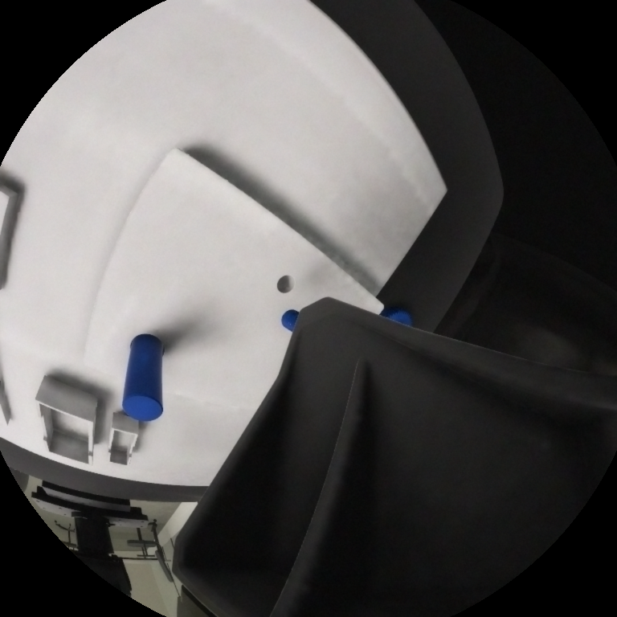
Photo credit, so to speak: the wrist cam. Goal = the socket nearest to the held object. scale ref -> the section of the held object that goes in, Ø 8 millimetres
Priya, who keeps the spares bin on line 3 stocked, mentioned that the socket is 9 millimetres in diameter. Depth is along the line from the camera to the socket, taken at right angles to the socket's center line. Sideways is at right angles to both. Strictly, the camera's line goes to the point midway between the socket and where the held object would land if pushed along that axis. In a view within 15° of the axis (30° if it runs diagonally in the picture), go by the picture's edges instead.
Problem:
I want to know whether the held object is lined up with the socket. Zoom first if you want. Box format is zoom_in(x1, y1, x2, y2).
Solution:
zoom_in(220, 250, 320, 350)
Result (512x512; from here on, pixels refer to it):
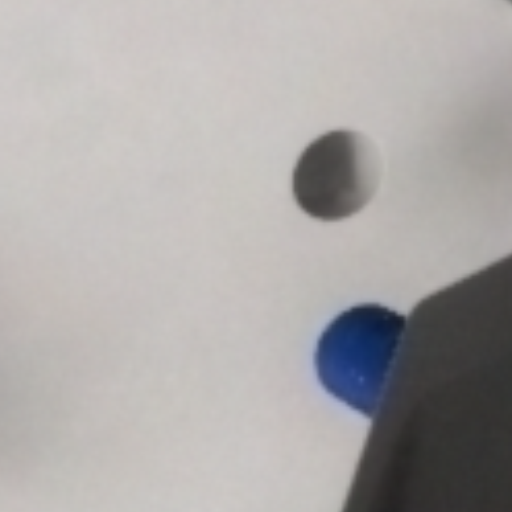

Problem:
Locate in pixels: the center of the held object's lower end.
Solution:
(358, 351)

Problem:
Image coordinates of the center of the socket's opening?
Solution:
(340, 175)

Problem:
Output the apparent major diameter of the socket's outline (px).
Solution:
98 px

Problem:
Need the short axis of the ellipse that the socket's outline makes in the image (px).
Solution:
81 px

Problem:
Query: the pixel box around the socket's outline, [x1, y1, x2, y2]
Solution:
[294, 130, 384, 219]

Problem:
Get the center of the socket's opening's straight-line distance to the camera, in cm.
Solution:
11.1 cm

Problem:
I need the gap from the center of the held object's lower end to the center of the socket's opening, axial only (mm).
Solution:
20.5 mm

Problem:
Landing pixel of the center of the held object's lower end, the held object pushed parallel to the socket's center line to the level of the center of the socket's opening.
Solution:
(270, 239)

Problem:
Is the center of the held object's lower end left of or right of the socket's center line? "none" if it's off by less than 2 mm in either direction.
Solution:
Left

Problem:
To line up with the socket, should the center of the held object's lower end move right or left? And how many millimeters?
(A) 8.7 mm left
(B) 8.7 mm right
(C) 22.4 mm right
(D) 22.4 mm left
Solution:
B

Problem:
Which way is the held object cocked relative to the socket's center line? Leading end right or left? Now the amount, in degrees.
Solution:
Left, 13 degrees
